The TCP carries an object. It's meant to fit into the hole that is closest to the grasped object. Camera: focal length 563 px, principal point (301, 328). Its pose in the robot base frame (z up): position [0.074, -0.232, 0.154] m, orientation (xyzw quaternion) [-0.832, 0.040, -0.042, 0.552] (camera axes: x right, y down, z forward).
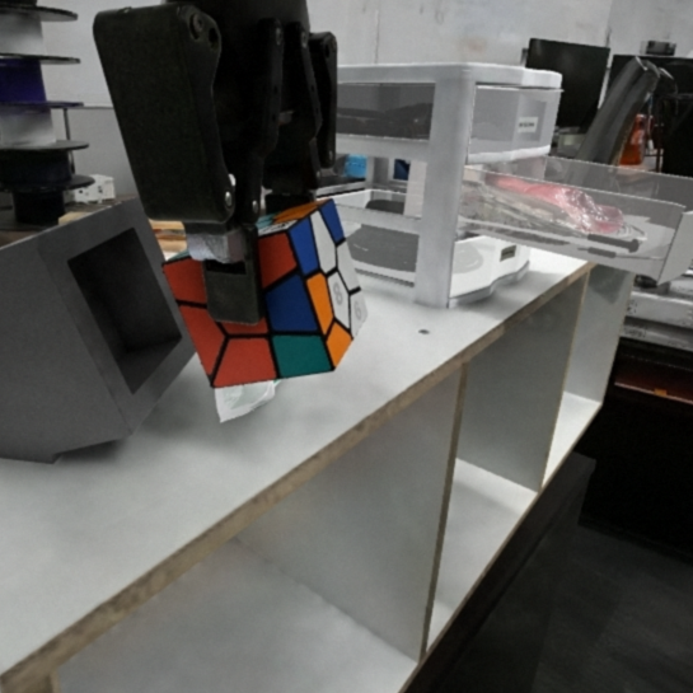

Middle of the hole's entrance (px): (133, 305)
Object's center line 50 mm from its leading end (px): (317, 281)
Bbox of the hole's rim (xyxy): [66, 226, 182, 395]
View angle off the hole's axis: 59°
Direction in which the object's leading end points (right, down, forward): [-0.89, 0.17, 0.42]
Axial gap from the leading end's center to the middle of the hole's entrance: 39.4 mm
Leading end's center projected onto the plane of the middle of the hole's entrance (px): (142, 325)
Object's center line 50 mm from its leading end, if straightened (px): (322, 274)
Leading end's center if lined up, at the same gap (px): (208, 282)

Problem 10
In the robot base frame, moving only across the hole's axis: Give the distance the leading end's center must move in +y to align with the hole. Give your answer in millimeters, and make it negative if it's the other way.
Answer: 0.9

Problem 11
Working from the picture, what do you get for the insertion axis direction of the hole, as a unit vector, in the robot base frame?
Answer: [-0.90, 0.25, -0.35]

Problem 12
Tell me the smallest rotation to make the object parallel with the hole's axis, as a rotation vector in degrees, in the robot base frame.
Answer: [-4, 1, 10]

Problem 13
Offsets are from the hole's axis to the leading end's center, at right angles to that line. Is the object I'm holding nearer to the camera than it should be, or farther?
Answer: It's farther than it should be.

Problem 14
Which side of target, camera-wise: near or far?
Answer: Far.

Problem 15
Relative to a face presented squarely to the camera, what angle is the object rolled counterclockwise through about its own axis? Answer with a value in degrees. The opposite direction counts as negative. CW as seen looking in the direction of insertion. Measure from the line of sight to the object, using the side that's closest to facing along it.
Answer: 15

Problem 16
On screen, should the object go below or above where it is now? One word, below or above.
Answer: above

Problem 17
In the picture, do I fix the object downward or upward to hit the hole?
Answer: Fix it upward in the picture.

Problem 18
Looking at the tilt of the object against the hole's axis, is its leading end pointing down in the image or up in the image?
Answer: Up

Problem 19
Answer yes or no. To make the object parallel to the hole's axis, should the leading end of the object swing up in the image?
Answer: No

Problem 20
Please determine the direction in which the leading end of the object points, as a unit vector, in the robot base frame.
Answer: [-0.84, 0.42, -0.34]

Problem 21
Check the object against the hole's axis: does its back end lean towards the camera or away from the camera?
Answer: Towards

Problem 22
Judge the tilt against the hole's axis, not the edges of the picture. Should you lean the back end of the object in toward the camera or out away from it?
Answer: away
